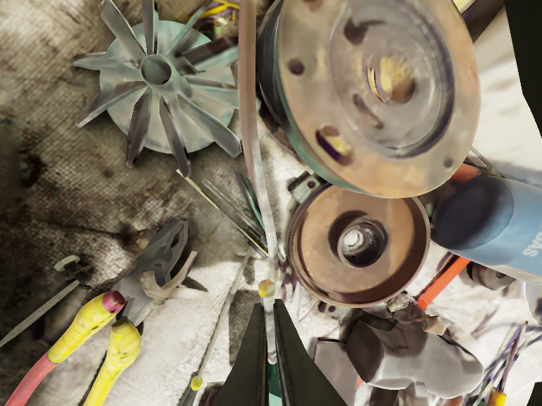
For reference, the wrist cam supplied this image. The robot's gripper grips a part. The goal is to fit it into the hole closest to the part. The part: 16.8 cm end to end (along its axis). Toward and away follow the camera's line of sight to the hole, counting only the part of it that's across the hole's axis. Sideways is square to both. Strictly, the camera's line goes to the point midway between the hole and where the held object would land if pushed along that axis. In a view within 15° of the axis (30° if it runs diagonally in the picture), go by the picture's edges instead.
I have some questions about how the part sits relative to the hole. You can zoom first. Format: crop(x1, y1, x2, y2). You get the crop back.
crop(240, 306, 340, 406)
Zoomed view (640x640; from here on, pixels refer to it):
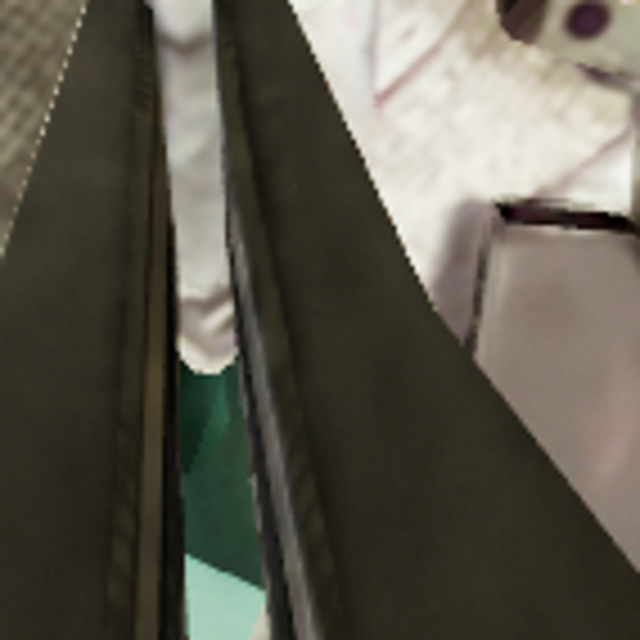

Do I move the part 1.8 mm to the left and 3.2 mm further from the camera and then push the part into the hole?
Not yet. That move goes the wrong way. Tilt the part's back end 14.3° to the right, pivoting on its leading end. Move the part 1.8 mm to the left and 3.2 mm nearer to the camera. Then guide it straight in.

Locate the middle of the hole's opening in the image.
[170, 397]

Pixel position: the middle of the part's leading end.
[209, 348]

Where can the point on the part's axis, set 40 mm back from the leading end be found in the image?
[181, 20]

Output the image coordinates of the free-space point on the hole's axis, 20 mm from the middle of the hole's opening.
[209, 279]

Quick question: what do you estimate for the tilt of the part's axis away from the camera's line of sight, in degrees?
28.3°

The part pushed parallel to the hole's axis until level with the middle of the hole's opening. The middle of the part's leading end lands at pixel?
[202, 368]

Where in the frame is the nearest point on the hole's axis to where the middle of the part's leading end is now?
[177, 377]

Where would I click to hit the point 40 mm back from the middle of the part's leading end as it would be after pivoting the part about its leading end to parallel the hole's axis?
[303, 78]

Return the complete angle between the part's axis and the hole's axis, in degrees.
14.3°
